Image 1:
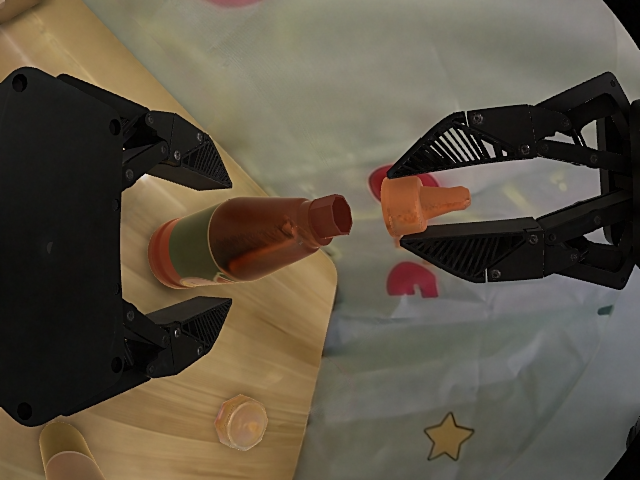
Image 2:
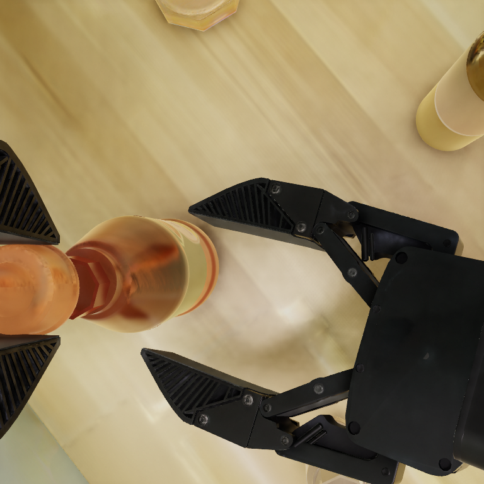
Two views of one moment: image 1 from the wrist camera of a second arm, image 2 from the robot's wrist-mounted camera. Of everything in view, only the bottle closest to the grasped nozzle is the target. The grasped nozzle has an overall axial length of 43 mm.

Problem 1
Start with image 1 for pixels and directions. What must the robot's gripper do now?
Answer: Tilt the grasped nozzle's back end 4° toward the top of the picture and 2° to the near side, pivoting on its leading end. Move the grasped nozzle 1.9 mm toward the top of the picture. Then slide it straight on.
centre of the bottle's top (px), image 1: (342, 214)
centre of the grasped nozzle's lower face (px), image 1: (390, 207)
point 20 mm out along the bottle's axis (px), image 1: (374, 207)
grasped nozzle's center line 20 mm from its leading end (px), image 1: (427, 202)
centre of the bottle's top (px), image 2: (68, 288)
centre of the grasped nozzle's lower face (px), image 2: (35, 288)
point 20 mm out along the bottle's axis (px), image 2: (46, 292)
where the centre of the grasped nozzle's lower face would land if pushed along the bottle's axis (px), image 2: (68, 283)
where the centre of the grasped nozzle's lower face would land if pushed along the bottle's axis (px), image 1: (343, 217)
